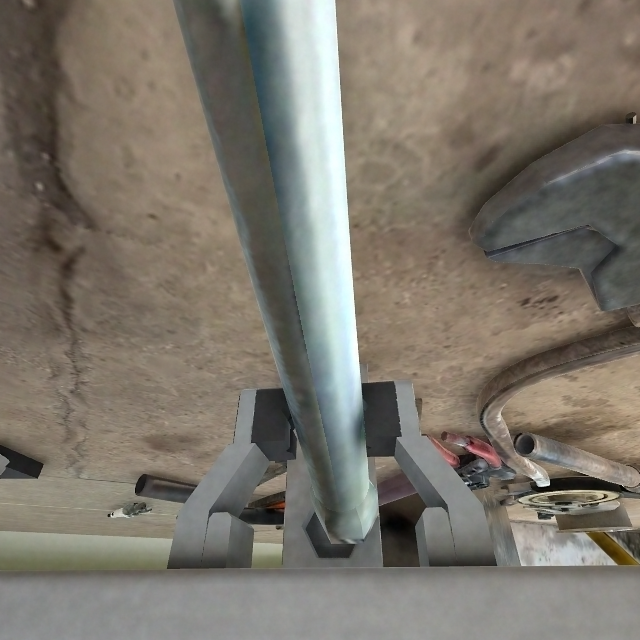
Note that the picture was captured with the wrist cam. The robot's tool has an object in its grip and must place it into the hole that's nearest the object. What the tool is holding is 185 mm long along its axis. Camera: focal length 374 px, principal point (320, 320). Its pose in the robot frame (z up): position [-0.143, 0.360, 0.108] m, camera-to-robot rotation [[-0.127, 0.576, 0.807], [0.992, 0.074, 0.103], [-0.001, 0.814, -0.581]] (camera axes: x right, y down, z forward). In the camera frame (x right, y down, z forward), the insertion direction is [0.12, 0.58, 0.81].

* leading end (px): (347, 514)
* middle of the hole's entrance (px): (332, 525)
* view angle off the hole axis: 8.7 degrees
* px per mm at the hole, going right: 2.0
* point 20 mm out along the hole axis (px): (328, 519)
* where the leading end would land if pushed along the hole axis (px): (350, 523)
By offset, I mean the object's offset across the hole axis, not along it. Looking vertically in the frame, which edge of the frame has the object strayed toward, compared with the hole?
The top edge
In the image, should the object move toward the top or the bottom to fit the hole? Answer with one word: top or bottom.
bottom
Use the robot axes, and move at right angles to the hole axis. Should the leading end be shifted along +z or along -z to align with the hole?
+z
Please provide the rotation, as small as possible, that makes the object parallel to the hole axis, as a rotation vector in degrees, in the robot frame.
[-3, 13, 0]
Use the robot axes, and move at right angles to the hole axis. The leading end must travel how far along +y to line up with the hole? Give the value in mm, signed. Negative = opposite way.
-8.9
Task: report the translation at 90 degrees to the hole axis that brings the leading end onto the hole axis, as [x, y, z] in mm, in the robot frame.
[2.3, -8.9, 0.9]
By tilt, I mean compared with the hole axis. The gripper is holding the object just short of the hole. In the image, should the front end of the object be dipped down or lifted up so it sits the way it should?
up
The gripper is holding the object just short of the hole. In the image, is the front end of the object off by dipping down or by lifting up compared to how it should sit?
down
